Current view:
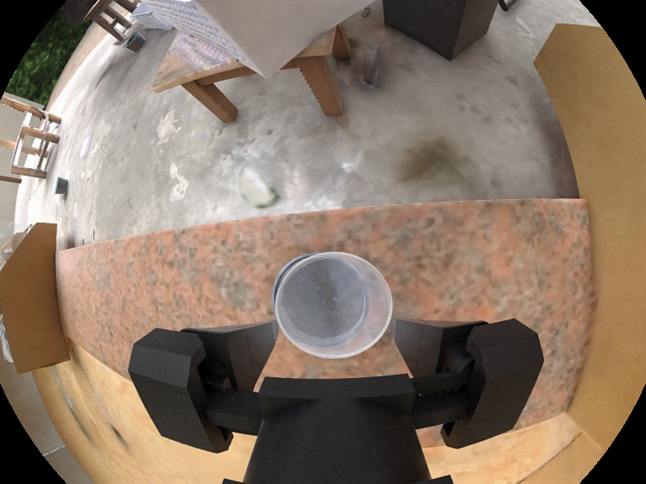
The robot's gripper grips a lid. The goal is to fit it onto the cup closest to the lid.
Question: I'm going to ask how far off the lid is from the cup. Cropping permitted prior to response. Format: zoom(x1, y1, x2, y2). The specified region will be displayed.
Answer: zoom(250, 180, 510, 440)
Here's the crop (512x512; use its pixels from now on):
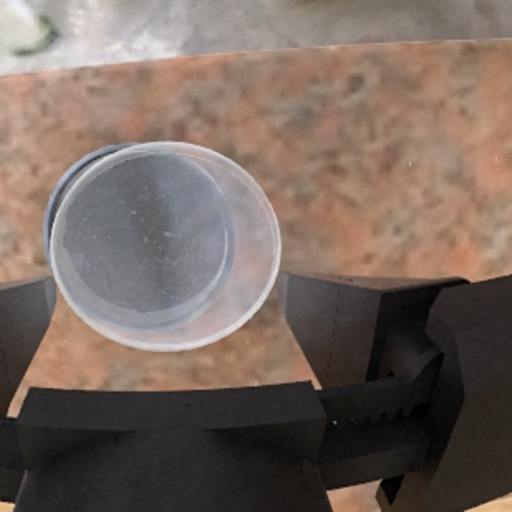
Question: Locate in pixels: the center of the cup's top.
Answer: (133, 242)
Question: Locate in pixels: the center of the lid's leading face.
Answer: (165, 252)
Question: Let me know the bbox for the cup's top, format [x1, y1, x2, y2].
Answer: [42, 143, 234, 334]
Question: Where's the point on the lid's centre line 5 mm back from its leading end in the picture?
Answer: (165, 258)
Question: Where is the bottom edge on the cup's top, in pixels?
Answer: (134, 334)
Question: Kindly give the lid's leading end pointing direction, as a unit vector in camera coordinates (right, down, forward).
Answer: [0.04, -0.16, 0.99]
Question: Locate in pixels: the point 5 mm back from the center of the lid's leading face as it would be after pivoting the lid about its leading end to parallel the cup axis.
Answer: (162, 255)
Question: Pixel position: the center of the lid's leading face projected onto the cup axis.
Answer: (124, 250)
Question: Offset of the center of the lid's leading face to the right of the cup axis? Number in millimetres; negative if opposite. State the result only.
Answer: 15
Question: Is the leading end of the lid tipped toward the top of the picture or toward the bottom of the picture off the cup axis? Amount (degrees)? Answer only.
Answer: 10 degrees up
